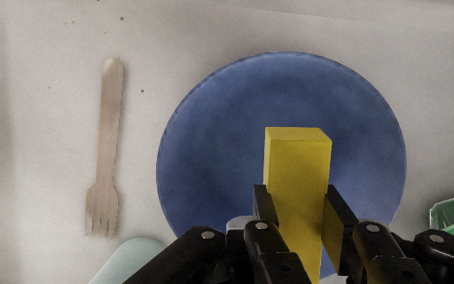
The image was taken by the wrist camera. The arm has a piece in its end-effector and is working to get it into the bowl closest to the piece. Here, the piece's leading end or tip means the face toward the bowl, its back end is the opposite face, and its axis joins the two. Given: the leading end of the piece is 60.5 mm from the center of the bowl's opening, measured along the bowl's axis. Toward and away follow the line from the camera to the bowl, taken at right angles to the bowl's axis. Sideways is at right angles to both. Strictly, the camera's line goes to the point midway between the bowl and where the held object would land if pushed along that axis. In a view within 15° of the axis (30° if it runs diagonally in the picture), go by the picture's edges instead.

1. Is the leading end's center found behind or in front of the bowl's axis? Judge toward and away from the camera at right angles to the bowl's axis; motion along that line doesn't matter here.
In front
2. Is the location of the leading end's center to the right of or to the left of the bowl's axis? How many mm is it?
0.7 mm left
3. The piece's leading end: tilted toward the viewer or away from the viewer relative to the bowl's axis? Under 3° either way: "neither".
neither
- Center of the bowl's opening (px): (279, 179)
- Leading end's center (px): (287, 203)
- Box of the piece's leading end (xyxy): [259, 126, 319, 272]
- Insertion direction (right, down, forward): [0.01, -0.27, 0.96]
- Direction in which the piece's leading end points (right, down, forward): [0.02, -0.27, 0.96]
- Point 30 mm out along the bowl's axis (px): (286, 198)
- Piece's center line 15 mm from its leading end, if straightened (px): (292, 217)
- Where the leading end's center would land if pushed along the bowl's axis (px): (273, 164)
